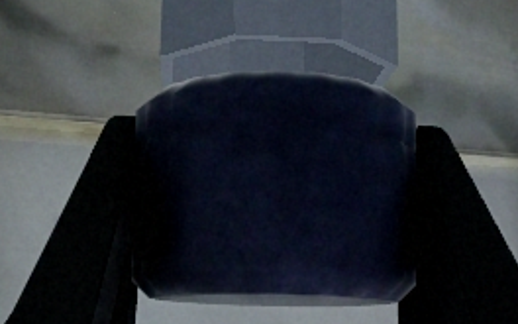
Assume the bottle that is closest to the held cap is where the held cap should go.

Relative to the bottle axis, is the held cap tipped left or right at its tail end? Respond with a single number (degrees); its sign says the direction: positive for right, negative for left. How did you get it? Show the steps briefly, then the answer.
Leading end at (275, 106)
20 mm back along its center line: (272, 267)
If it were straight, that would be at (272, 267)
The difference has a component of 0.8 px right
At about 8.33 px/mm, that's 0.8 / 8.33 = 0.1 mm
Its tail end leans asin(0.1 / 20) = 0° that way
=> 0
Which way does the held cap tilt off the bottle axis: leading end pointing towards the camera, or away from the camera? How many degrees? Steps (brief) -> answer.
If it were straight, the held cap would be seen about 74° from end-on
It's seen about 75° from end-on
Its tail end leans 75 - 74 = 1° away from the camera, so its leading end points towards the camera
=> 1° towards
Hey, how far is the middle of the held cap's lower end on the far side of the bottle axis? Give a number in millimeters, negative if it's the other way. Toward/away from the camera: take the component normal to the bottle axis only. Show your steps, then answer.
Leading end at (275, 106), bottle at (274, 76)
Gap along the axis ≈ 2.5 mm
Pushed straight on, it lands at (275, 87)
Its miss has a component of 10.6 px away from the camera
Scale that way ≈ 2.49 px/mm
Offset = 10.6 / 2.49 = 4.3 mm
=> 4.3
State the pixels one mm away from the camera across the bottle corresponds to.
2.6
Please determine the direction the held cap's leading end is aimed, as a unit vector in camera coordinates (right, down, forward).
[0.02, -0.98, 0.19]
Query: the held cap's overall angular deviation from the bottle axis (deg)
1
